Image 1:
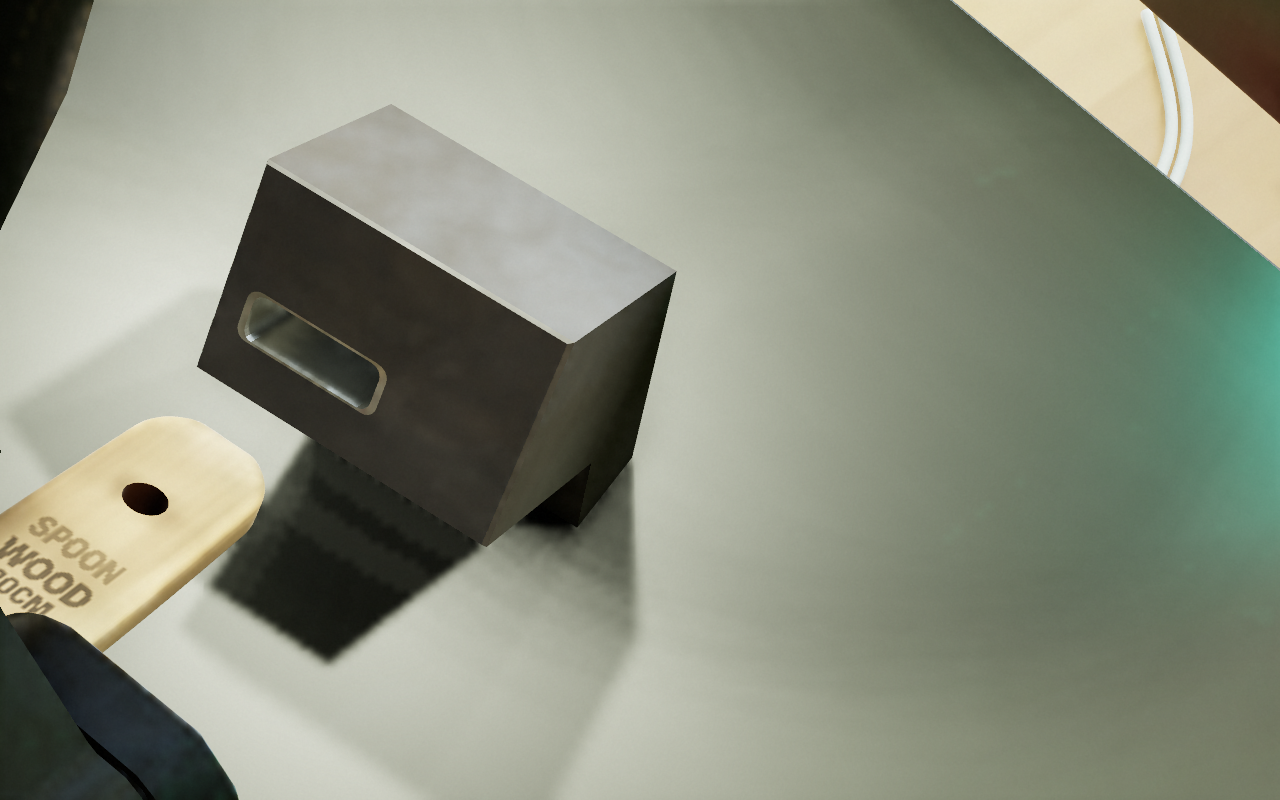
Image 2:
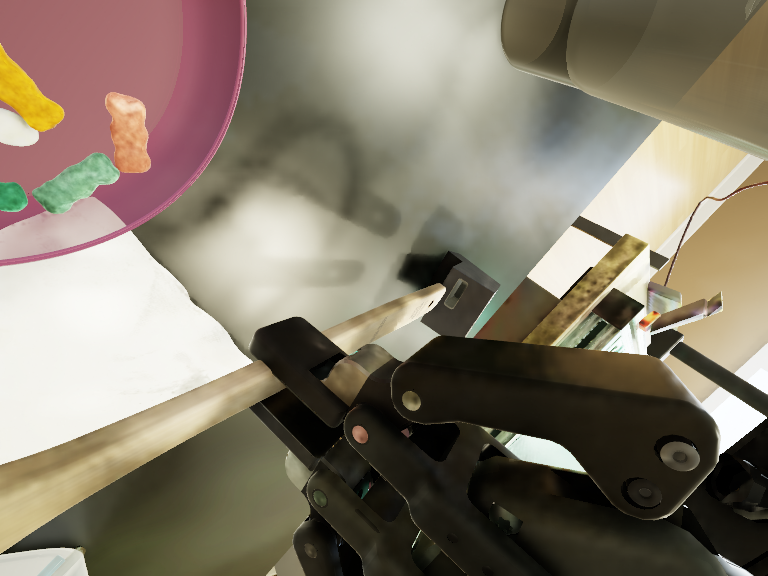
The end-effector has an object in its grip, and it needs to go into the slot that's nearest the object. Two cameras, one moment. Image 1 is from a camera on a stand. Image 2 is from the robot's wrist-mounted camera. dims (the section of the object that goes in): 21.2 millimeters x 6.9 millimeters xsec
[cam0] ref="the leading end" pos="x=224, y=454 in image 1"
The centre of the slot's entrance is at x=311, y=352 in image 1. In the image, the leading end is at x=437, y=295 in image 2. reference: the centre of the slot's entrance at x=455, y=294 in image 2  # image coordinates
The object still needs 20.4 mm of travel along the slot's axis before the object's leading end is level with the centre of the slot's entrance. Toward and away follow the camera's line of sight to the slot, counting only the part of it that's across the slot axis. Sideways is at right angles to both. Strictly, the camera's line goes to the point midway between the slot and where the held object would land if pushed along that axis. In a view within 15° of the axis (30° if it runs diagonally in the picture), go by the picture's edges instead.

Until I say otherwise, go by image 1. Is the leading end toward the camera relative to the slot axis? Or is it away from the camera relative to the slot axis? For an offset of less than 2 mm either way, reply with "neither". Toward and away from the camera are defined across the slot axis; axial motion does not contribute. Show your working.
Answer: Image 1: leading end at x=224, y=454, slot at x=311, y=352
Image 2: leading end at x=437, y=295, slot at x=455, y=294
Let g be the gap along the axis, d the offset away from image 1's camera, and s the offset downward in image 1
s ≈ 5.8 mm
In image 1 it looks 17.1 mm out along the axis: 0.6 g + 0.8 d - 0.01 s = 17.1
In image 2 it looks -7.4 mm across the axis (down is positive): -0.97 d - 0.25 s = -7.4
Solving: g = 20.4 mm, d = 6.1 mm
Answer: away

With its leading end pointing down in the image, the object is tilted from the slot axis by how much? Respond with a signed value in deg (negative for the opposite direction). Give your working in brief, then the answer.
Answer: Leading end at x=224, y=454
30 mm back along its center line: x=94, y=549
If it were straight, that would be at x=93, y=535
The difference has a component of 12.9 px down in the image
At about 7.97 px/mm, that's 12.9 / 7.97 = 1.6 mm
Its rear end leans asin(1.6 / 30) = 3° that way, so its leading end points up in the image
Answer: -3

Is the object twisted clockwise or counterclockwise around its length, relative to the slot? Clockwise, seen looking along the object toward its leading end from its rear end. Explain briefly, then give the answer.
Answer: Across its leading end, its midline runs from x=188, y=429 to x=260, y=478
Matched to the slot, that would run from x=187, y=431 to x=261, y=476
So it's rolled about 3° clockwise
Answer: clockwise

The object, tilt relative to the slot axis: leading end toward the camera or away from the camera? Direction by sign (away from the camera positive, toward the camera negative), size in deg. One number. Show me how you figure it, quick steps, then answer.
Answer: If it were straight, the object would be seen about 40° from end-on
It's seen about 42° from end-on
Its rear end leans 42 - 40 = 2° away from the camera, so its leading end points toward the camera
Answer: -2
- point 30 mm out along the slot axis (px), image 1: x=192, y=422
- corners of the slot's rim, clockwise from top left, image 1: x=256, y=292, x=383, y=369, x=366, y=413, x=241, y=336
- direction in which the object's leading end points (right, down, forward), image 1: [0.41, -0.38, 0.83]
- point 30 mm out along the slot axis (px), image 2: x=445, y=302
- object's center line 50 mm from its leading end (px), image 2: x=408, y=310
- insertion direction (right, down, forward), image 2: [0.41, -0.17, 0.89]
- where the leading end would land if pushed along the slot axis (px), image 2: x=445, y=289
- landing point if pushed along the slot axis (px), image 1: x=302, y=405
